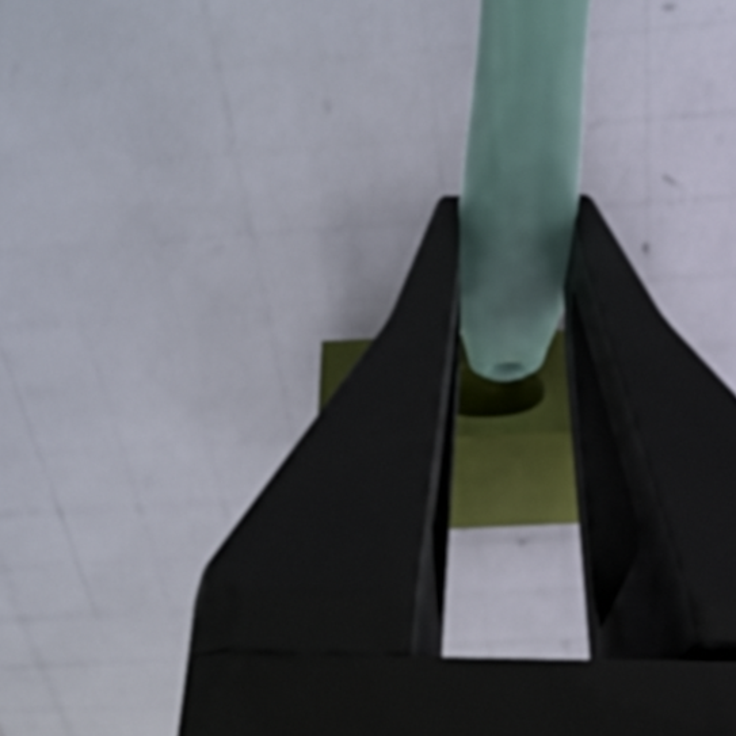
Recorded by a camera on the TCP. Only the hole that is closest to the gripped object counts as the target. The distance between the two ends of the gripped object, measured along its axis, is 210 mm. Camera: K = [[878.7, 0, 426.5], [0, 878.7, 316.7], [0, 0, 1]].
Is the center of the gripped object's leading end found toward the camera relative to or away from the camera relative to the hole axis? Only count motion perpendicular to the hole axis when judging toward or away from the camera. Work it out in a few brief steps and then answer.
Leading end at (504, 373), hole at (489, 391)
Gap along the axis ≈ 3.6 mm
Pushed straight in, it lands at (503, 383)
Its miss has a component of 9.0 px away from the camera
Scale that way ≈ 4.07 px/mm
Offset = 9.0 / 4.07 = 2.2 mm
=> Away
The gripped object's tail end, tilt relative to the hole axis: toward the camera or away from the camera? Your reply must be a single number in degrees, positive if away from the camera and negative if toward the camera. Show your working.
If it were straight, the gripped object would be seen about 34° from end-on
It's seen about 25° from end-on
Its tail end leans 34 - 25 = 9° toward the camera, so its leading end points away from the camera
=> -9
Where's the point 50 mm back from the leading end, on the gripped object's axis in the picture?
(516, 236)
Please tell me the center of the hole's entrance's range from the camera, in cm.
18.1 cm
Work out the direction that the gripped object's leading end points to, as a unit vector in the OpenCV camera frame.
[0.04, 0.48, 0.88]
